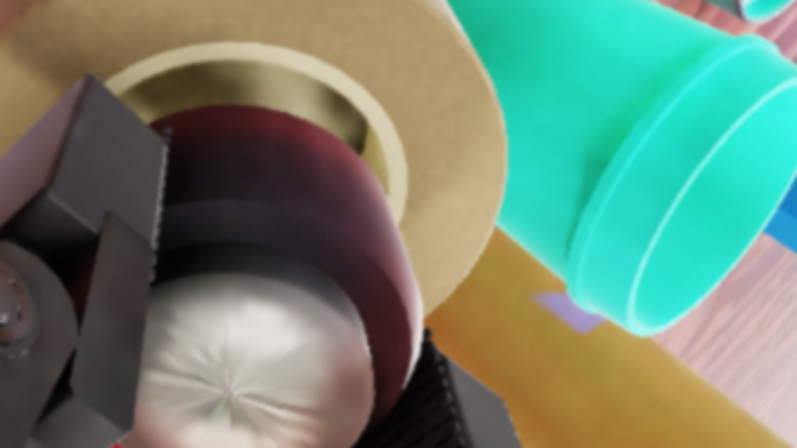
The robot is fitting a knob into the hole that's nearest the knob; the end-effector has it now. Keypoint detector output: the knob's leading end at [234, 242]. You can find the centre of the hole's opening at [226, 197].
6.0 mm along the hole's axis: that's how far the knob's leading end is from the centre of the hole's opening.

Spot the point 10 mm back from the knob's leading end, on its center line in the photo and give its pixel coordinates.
[231, 323]
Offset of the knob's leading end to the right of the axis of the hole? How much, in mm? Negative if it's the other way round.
0.4
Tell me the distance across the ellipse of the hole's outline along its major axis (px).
324
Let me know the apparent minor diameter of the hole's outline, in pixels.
255
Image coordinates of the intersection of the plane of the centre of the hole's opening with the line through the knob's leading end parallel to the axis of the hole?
[230, 198]
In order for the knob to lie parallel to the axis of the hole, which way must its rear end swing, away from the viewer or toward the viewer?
Away
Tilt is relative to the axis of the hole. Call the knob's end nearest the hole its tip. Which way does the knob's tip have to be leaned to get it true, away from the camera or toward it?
Toward
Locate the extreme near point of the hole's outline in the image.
[214, 59]
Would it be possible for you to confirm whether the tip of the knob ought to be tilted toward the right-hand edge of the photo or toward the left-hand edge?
It ought to be tilted toward the left-hand edge.
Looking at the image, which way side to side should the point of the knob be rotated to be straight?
Left
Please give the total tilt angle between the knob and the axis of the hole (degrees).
7
